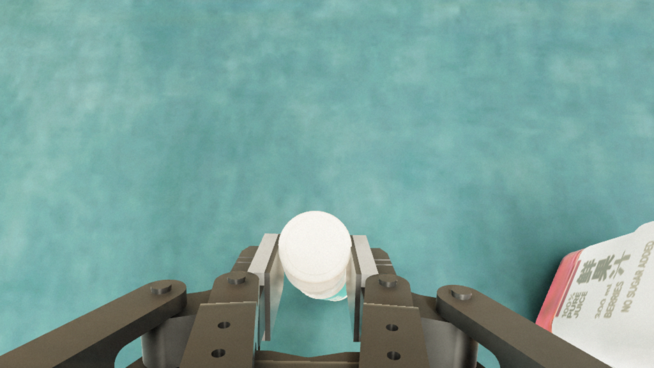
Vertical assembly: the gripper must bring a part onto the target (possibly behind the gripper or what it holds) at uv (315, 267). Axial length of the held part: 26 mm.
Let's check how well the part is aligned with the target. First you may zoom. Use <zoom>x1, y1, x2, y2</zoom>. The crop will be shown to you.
<zoom>270, 200, 370, 300</zoom>
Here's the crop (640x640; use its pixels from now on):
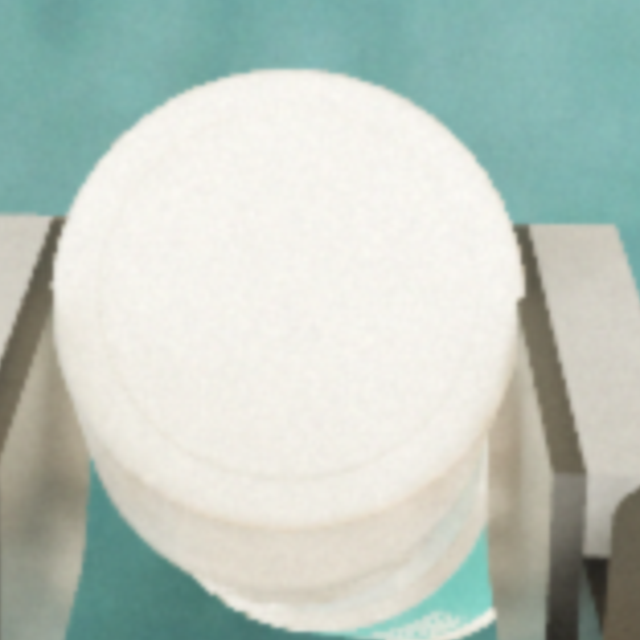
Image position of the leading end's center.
[285, 389]
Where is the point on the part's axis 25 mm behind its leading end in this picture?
[288, 293]
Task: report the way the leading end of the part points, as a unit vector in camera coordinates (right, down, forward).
[-0.03, 0.38, 0.93]
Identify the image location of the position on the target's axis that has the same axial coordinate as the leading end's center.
[282, 421]
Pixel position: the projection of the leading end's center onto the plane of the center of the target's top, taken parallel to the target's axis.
[297, 398]
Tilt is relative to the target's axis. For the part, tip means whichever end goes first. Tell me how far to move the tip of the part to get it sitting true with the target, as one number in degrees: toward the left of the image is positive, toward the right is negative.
-9°
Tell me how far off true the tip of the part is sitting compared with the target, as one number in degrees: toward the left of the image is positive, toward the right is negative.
9°
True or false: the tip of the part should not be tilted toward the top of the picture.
False
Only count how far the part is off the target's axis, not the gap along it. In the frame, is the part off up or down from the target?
up
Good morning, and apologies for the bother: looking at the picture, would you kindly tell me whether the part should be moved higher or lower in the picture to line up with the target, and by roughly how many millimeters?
Lower, by 2.0 mm
